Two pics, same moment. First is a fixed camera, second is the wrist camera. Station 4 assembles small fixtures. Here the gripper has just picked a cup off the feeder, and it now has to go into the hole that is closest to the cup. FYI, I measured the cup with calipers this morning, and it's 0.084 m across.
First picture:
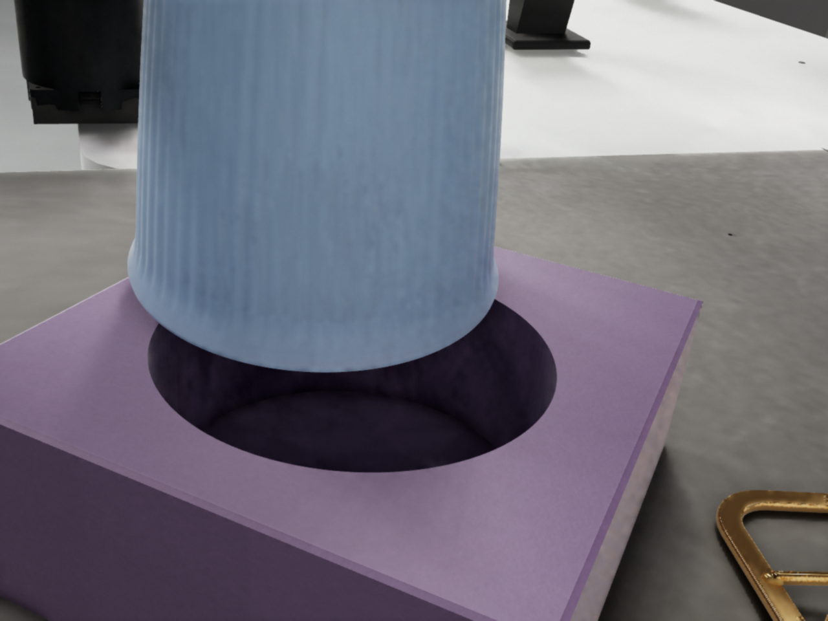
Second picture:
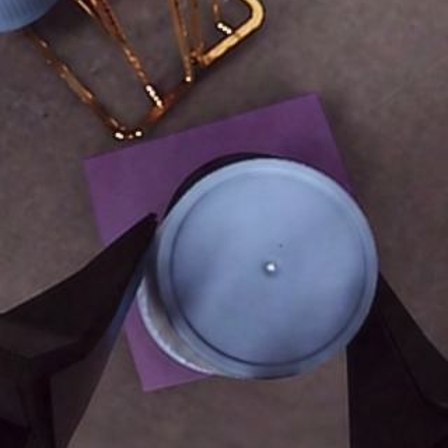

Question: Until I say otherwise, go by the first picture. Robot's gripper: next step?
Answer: Swing the cup's upper end 6° farther from the camera, pivoting on its bottom. Shift the cup 9.7 mm right and 24.1 mm closer to the camera. Then guide it straight in.
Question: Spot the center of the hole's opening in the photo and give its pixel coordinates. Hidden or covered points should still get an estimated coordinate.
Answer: (356, 347)
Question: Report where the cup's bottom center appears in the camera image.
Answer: (317, 262)
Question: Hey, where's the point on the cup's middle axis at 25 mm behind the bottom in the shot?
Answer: (322, 163)
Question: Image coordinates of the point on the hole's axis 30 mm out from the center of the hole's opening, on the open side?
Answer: (366, 215)
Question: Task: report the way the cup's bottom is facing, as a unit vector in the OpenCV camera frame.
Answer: [-0.10, 0.83, 0.56]
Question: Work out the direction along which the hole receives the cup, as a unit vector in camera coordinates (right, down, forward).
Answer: [-0.09, 0.88, 0.46]
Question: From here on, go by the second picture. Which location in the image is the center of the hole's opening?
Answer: (249, 236)
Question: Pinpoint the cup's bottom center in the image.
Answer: (228, 286)
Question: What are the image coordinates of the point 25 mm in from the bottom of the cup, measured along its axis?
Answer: (234, 283)
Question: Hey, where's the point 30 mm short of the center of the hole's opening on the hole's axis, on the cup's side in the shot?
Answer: (253, 232)
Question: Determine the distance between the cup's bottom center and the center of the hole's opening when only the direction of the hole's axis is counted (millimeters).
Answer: 8.1
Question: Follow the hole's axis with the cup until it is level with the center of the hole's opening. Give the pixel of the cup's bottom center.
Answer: (227, 285)
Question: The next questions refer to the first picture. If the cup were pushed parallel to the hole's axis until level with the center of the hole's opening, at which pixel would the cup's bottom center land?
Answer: (316, 293)
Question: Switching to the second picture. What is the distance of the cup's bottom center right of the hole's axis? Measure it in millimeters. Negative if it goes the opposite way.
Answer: -10.6
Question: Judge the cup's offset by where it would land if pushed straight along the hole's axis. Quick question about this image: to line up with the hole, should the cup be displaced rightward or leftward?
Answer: It should be displaced rightward.
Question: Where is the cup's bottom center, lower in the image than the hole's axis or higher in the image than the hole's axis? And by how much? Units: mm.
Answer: 23.8 mm lower
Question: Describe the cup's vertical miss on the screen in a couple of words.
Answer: Too far down
